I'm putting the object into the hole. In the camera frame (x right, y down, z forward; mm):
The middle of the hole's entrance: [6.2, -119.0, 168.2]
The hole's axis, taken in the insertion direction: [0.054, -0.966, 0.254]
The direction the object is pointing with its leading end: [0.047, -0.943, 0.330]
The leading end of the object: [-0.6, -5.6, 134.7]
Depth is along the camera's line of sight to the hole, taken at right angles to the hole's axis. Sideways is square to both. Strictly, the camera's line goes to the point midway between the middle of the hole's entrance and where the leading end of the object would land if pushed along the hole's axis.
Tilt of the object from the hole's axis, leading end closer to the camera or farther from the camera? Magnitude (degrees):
Farther, 5 deg
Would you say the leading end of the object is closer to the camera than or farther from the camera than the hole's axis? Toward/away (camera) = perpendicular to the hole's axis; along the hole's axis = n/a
Closer
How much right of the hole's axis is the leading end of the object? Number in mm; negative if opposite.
-0.4
